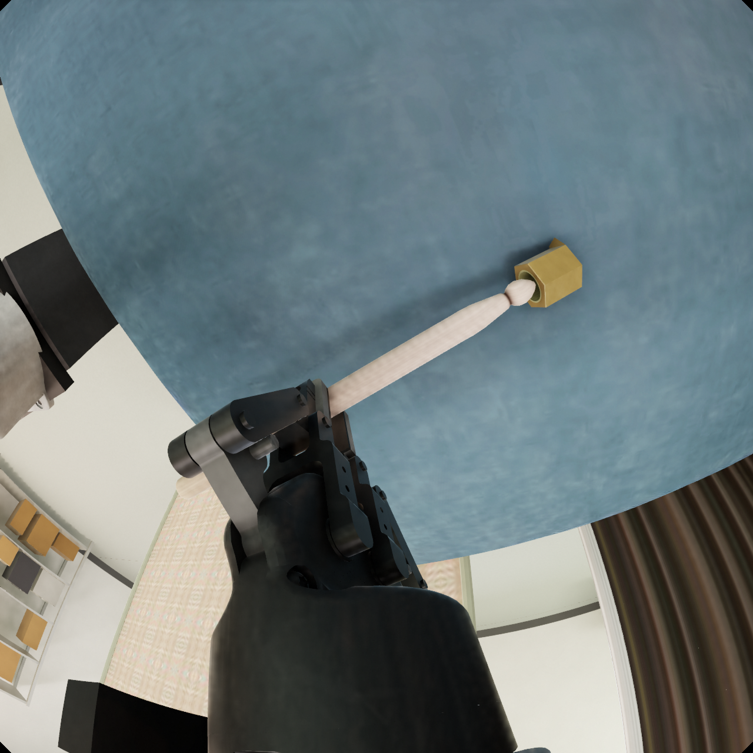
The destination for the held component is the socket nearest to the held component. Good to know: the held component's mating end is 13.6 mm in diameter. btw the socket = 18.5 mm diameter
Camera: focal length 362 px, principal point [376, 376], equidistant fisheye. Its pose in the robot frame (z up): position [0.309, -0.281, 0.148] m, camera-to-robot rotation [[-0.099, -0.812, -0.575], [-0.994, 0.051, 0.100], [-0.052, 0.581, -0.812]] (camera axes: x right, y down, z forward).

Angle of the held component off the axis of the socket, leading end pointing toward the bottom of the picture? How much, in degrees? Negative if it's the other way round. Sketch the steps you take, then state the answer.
Leading end at [534, 283]
50 mm back along its center line: [460, 327]
If it were straight, that would be at [461, 322]
The difference has a component of 3.8 px toward the bottom of the picture
At about 1.93 px/mm, that's 3.8 / 1.93 = 2.0 mm
Its rear end leans asin(2.0 / 50) = 2° that way, so its leading end points toward the top of the picture
Answer: -2

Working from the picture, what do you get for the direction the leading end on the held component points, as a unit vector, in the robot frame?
[0.37, -0.89, -0.28]

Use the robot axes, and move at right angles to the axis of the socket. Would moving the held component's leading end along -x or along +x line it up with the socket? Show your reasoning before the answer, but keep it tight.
Move toward the bottom of the picture ≈ 0.3 mm, along [-0.77, -0.43, 0.47]
Move to the far side ≈ 7.4 mm, along [-0.57, 0.14, -0.81]
x: 0.3 × -0.77 + 7.4 × -0.57 = -4.4 mm
Answer: -x

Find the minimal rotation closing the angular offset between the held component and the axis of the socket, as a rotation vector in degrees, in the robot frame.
[3, 3, -5]

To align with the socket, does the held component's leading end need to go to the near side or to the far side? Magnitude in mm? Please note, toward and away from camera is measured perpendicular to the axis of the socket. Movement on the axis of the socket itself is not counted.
7.4 mm to the far side

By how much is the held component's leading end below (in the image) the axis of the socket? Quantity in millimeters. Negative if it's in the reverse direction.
-0.3

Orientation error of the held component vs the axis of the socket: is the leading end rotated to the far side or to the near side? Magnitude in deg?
6° to the near side

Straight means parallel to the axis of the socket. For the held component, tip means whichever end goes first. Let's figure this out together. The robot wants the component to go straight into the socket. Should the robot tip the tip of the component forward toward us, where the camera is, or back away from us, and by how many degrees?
Back away from us, 6 degrees.

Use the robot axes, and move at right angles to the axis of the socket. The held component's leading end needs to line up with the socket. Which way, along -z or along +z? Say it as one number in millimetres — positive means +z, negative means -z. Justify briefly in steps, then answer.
Move toward the bottom of the picture ≈ 0.3 mm, along [-0.77, -0.43, 0.47]
Move to the far side ≈ 7.4 mm, along [-0.57, 0.14, -0.81]
z: 0.3 × 0.47 + 7.4 × -0.81 = -5.9 mm
Answer: -5.9
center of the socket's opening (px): [529, 286]
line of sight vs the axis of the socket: 60°
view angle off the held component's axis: 65°
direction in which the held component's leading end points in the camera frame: [0.86, -0.51, -0.07]
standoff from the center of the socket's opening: 0.3 mm
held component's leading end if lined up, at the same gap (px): [529, 286]
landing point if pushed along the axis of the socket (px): [535, 283]
